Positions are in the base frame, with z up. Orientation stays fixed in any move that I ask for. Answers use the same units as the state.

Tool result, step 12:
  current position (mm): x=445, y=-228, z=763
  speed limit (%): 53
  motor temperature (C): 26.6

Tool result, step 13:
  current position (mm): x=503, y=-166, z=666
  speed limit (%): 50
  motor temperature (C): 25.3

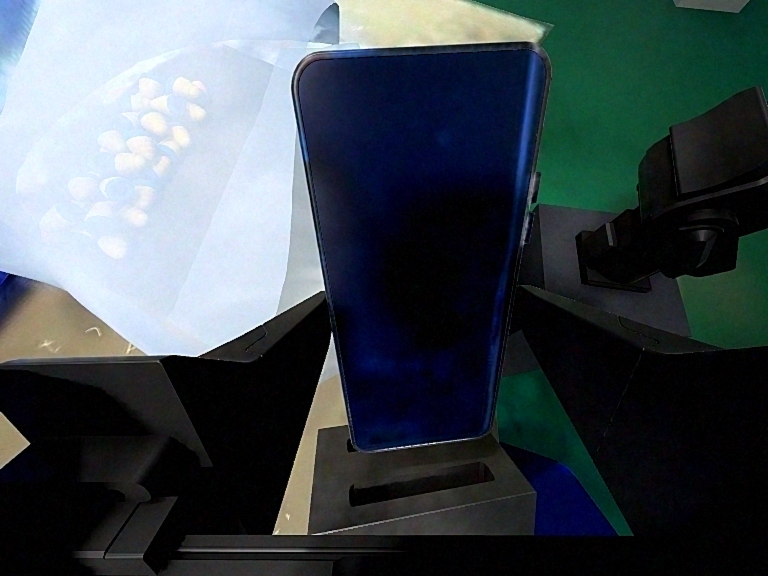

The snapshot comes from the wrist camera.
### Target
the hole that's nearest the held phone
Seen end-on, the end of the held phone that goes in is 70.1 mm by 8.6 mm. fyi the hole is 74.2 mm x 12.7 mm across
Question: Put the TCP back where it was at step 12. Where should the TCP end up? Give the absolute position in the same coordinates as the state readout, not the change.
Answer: x=445, y=-228, z=763
